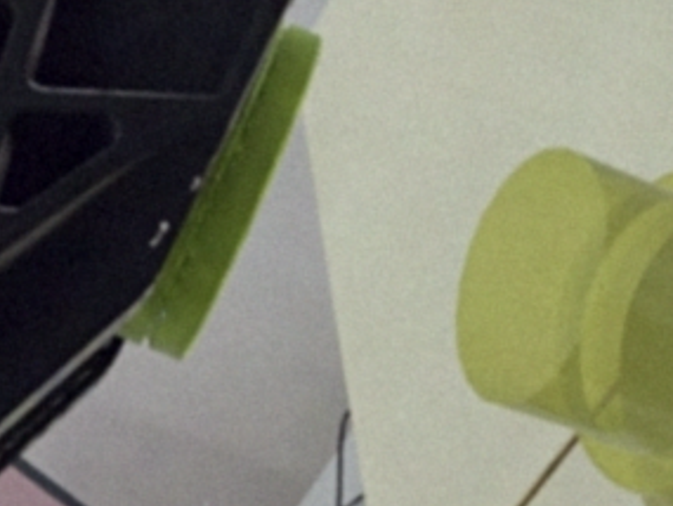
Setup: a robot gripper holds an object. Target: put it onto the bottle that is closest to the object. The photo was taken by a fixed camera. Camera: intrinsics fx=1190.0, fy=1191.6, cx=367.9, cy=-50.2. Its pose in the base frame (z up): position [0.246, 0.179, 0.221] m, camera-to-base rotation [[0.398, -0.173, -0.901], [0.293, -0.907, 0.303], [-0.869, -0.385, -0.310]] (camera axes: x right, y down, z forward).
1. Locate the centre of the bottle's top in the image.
[524, 271]
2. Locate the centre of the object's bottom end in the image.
[255, 194]
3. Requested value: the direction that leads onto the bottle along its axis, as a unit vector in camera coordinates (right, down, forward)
[0.87, 0.38, 0.31]
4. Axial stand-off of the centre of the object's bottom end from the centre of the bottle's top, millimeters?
27 mm
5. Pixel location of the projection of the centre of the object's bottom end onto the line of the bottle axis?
[262, 176]
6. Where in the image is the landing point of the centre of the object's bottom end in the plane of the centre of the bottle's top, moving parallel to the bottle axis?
[518, 288]
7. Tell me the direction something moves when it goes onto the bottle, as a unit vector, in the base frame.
[0.00, 0.00, -1.00]
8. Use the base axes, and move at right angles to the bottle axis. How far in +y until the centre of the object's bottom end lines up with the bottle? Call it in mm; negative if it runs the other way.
2
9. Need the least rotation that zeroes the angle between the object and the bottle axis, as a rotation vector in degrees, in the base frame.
[5, 14, 0]
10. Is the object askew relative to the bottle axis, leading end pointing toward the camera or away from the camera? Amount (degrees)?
Toward, 14.6 degrees
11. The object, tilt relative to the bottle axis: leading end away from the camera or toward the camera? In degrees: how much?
Toward, 14.6 degrees
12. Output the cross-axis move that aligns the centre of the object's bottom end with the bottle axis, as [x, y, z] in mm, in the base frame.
[0.3, 1.7, 0.0]
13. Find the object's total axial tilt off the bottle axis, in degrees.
15.0 degrees
